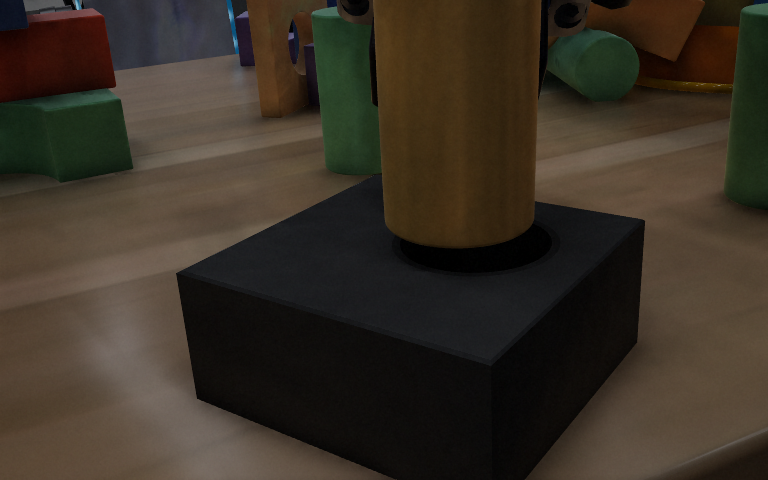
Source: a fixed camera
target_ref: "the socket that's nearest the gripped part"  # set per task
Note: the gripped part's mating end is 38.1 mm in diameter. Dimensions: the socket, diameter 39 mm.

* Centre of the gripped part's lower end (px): [459, 219]
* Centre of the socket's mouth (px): [475, 241]
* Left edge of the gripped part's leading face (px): [385, 221]
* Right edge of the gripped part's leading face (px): [534, 218]
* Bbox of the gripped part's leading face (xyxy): [385, 194, 534, 250]
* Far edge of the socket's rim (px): [474, 214]
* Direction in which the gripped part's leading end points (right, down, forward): [0.05, 0.92, 0.40]
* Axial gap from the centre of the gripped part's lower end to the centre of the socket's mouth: 6.6 mm
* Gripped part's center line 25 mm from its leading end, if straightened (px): [456, 124]
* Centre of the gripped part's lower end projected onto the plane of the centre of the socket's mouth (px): [459, 243]
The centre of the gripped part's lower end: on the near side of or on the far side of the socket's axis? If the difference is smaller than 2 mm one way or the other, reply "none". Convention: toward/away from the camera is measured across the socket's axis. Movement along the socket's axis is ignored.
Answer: none
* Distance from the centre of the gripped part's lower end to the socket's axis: 4.3 mm
